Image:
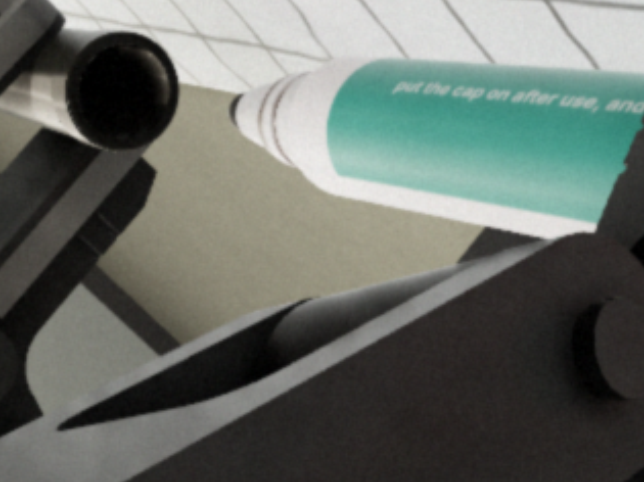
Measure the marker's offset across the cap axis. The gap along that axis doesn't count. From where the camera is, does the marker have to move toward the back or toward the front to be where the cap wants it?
front
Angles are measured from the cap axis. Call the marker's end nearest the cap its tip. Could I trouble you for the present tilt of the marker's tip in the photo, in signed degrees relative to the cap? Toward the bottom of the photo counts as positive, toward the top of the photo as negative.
+2°
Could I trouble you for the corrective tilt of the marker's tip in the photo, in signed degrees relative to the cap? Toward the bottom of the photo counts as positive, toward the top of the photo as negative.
-2°
